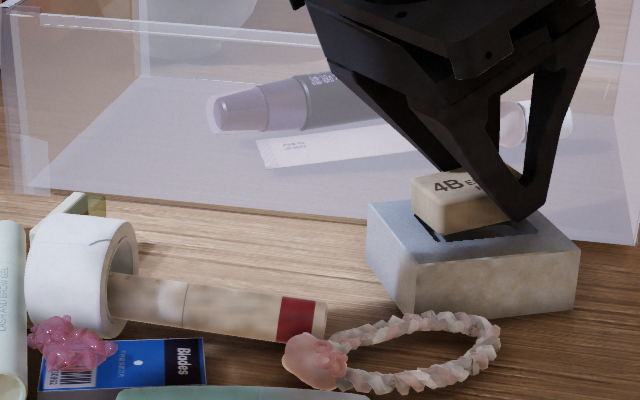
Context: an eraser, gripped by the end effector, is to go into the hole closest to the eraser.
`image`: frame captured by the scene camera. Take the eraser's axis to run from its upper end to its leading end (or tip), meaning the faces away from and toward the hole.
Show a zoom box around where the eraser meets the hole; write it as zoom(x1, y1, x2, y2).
zoom(360, 110, 590, 340)
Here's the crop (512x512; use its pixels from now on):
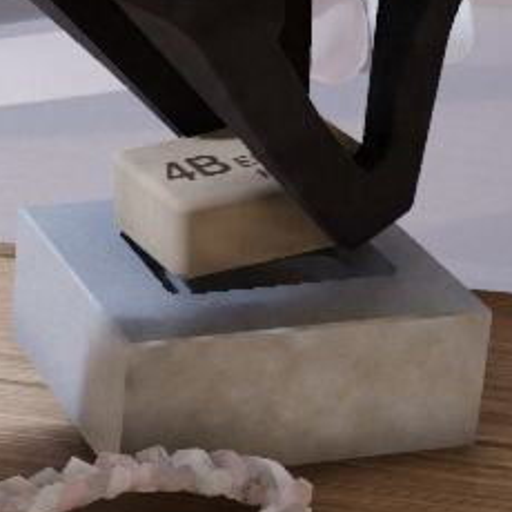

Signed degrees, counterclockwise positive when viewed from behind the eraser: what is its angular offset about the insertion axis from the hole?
+6

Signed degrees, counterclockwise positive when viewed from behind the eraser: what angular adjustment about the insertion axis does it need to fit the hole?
-6

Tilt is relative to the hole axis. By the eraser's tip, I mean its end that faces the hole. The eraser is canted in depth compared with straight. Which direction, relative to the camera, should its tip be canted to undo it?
Toward the camera

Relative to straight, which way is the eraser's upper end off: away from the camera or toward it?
Its upper end is off toward the camera.

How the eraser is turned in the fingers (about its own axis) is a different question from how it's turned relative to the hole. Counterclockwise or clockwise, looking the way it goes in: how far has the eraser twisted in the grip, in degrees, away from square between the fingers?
clockwise, 10 degrees

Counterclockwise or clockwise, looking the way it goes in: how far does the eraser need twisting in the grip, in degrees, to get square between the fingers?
counterclockwise, 10 degrees

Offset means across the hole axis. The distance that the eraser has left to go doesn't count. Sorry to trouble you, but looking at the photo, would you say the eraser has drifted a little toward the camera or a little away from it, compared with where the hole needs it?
away

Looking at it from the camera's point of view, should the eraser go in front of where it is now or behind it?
front

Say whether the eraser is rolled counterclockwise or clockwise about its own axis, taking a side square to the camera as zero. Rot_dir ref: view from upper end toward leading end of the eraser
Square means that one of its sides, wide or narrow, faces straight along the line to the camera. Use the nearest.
counterclockwise

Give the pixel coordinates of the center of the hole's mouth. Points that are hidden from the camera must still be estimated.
[257, 251]

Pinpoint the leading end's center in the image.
[247, 230]

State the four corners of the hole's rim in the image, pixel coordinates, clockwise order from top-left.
[115, 229], [336, 210], [403, 273], [171, 296]

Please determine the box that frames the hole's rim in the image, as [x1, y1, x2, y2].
[115, 210, 403, 296]

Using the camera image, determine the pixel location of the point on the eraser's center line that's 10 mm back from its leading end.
[248, 175]

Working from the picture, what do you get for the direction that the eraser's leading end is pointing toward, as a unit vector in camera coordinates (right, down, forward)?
[0.04, 0.90, 0.42]

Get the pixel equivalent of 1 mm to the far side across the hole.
2.5

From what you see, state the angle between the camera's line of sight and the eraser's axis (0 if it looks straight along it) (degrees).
64°

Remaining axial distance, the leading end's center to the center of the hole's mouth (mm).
2.7 mm

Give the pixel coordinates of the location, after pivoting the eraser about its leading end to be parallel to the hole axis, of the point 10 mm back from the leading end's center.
[252, 174]

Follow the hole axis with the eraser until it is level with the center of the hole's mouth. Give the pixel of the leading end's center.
[246, 245]
